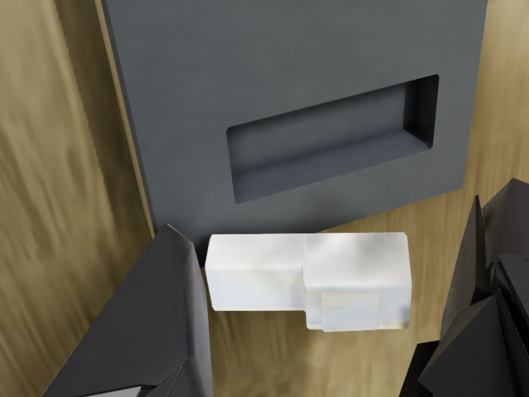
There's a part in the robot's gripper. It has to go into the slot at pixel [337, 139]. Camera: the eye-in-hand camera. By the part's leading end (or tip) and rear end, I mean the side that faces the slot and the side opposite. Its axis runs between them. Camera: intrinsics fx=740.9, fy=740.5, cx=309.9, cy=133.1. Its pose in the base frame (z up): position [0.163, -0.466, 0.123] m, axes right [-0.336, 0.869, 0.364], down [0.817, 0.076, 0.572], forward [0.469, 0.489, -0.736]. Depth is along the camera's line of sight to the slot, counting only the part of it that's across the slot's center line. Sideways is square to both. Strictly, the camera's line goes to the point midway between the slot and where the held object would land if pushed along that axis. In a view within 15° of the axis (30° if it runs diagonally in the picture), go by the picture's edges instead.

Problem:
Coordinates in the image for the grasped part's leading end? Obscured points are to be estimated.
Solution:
[309, 254]
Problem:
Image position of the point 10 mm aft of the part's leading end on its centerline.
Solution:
[307, 314]
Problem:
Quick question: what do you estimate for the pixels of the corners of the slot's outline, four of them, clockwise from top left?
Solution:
[225, 128], [439, 73], [432, 148], [235, 205]
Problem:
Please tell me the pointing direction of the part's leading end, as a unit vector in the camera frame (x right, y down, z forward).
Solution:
[0.03, -0.62, 0.79]
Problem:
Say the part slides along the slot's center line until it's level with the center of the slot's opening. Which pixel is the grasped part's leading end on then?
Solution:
[289, 217]
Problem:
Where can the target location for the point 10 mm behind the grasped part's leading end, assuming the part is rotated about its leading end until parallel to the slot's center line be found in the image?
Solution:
[338, 310]
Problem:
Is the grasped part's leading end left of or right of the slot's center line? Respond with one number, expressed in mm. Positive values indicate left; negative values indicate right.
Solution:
+11.2
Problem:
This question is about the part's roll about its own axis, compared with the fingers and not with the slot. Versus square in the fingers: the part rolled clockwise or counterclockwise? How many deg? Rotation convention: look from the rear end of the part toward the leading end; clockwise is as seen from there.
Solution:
Counterclockwise, 1°
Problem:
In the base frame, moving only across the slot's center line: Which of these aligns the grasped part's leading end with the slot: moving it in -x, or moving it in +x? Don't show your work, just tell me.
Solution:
-x
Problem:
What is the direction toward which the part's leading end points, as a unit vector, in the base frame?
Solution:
[-0.14, 0.36, -0.92]
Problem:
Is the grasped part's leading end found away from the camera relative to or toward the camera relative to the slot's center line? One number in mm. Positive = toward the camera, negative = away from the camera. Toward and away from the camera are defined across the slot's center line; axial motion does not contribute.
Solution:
-8.4
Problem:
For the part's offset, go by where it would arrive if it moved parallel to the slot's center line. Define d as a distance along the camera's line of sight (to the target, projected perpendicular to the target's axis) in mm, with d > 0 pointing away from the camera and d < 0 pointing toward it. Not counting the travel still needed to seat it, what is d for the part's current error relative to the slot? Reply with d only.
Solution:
8.4
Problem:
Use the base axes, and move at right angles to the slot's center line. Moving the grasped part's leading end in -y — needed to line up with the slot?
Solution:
No
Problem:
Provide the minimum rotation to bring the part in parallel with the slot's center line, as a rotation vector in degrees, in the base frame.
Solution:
[-21, -8, 0]
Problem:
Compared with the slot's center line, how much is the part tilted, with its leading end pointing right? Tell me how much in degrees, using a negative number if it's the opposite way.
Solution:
+21
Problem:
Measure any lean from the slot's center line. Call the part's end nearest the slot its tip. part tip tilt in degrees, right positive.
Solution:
21
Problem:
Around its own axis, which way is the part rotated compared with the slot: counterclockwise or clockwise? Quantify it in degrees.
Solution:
Counterclockwise, 1°
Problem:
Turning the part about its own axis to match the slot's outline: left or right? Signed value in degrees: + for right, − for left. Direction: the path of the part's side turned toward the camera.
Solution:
+1
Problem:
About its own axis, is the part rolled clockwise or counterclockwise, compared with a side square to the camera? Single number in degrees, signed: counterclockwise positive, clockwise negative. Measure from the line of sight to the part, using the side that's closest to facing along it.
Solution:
+4
